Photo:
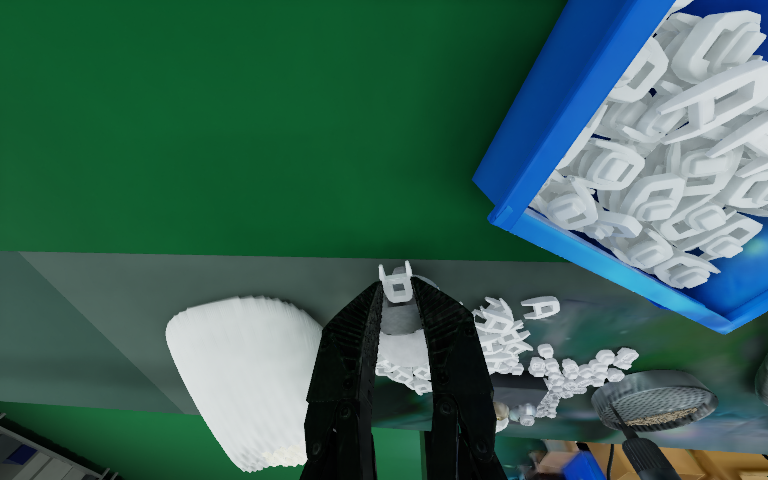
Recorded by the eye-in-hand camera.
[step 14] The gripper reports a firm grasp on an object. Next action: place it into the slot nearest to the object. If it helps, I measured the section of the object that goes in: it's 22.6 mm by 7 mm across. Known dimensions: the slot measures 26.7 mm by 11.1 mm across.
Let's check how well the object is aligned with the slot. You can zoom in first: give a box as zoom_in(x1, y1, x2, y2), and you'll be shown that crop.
zoom_in(360, 220, 460, 320)
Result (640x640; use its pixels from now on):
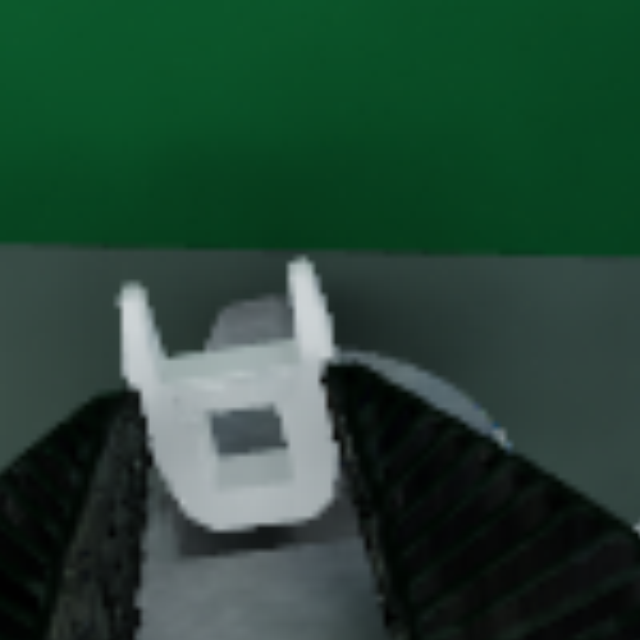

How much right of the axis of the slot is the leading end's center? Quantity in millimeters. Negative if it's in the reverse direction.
0.0

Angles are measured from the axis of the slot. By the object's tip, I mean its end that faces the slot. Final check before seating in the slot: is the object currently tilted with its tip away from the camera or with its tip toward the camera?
It is tilted with its tip 9.1° toward the camera.

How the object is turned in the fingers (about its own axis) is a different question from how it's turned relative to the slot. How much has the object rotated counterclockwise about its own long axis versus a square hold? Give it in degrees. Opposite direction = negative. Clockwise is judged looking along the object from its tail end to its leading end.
0.0

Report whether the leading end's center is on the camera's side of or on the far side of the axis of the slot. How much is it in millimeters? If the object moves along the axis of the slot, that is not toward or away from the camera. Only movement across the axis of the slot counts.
camera's side, 1.6 mm

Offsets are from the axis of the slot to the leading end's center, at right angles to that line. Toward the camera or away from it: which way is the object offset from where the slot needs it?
Toward
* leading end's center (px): (264, 509)
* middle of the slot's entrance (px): (265, 514)
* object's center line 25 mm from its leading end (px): (222, 324)
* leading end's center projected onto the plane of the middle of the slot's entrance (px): (268, 523)
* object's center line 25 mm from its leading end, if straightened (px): (218, 346)
